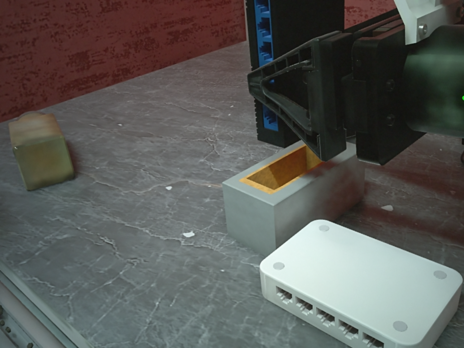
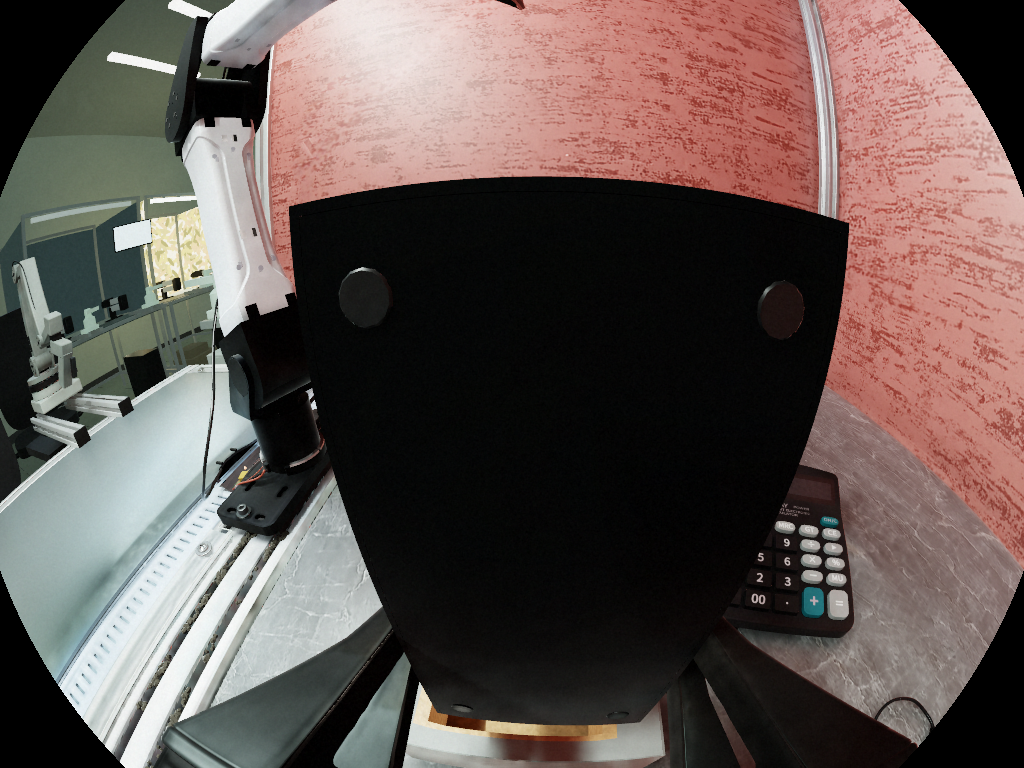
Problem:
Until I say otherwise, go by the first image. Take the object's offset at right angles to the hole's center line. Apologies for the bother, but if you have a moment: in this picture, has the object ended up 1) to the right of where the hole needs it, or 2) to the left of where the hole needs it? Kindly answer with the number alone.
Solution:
1
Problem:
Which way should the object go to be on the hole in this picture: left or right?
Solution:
left
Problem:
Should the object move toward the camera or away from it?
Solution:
toward
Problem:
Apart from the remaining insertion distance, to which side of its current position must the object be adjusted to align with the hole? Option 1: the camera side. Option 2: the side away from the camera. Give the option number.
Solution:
1
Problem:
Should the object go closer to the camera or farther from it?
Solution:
Closer
